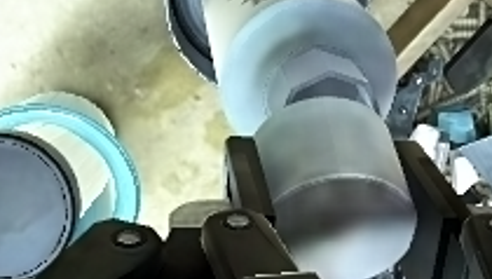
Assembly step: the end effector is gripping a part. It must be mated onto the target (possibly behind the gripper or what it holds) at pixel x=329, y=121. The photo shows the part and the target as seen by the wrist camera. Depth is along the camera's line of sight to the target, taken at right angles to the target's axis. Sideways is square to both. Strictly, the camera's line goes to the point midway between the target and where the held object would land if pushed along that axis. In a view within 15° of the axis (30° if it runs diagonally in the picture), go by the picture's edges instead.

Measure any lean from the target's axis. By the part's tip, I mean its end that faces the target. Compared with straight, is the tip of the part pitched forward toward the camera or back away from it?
The tip is pitched forward toward the camera.

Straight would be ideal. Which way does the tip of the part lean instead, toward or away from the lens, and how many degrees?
Toward the lens, 14°

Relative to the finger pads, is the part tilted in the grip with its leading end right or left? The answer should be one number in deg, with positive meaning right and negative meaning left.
0

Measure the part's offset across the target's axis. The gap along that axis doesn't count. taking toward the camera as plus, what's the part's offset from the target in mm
+4 mm

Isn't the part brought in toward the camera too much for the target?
Yes

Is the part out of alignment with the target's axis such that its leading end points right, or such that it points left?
Right

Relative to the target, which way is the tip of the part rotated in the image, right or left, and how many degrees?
Right, 8 degrees

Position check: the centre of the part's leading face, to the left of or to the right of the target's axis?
Left

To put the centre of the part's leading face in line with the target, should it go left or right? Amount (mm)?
6 mm right

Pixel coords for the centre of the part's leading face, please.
(318, 153)

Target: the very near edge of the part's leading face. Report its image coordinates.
(289, 103)

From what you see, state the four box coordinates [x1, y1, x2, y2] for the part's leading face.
[247, 95, 390, 205]

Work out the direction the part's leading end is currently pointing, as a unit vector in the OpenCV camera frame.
[0.00, -0.64, 0.77]

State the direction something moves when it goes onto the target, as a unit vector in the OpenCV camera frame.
[-0.02, -0.40, 0.92]

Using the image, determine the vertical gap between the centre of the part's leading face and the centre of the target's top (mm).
21

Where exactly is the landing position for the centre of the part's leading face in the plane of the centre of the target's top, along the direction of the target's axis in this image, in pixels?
(302, 119)

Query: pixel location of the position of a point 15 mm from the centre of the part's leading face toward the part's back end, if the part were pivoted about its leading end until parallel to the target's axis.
(331, 182)

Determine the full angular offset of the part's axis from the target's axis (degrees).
17
